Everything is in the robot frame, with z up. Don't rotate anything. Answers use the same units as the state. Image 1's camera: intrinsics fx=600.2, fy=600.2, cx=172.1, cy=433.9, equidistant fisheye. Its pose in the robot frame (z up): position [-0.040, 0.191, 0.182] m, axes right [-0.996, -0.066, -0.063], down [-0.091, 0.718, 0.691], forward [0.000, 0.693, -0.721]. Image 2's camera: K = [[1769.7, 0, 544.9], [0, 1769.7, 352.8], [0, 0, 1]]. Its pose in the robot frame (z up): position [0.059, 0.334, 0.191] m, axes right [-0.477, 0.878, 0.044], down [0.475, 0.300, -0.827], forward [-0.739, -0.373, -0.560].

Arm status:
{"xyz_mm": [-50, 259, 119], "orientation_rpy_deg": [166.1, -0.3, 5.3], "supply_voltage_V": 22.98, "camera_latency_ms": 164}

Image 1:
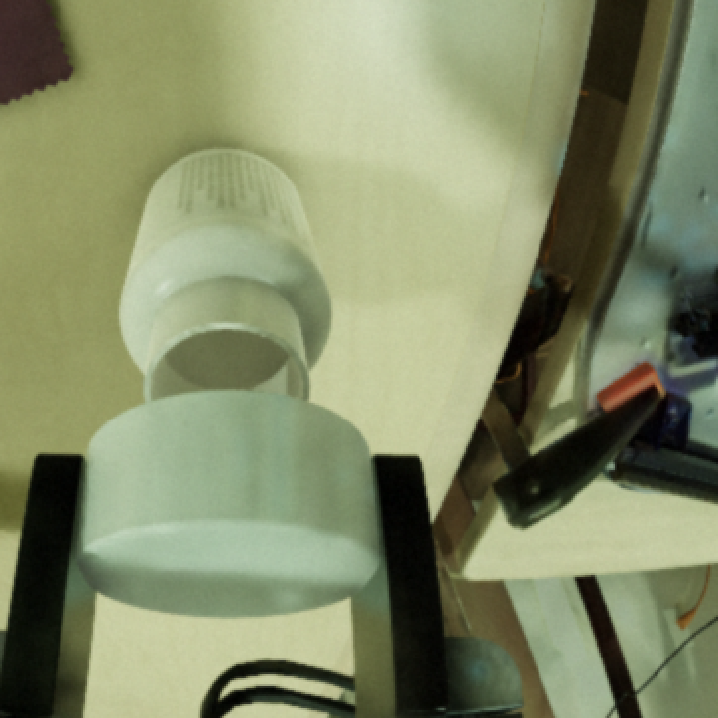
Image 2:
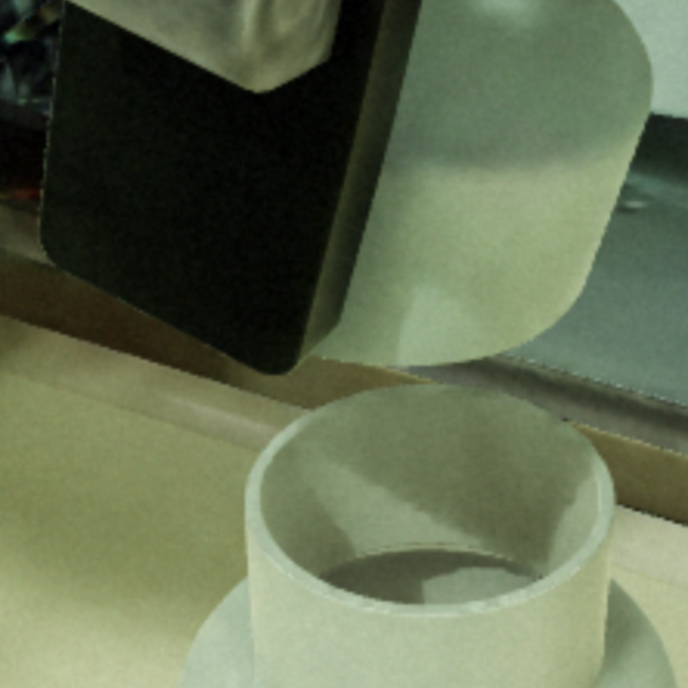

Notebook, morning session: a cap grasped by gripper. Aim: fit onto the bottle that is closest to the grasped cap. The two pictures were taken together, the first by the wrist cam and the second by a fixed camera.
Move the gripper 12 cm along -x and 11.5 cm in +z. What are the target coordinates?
[-170, 259, 234]
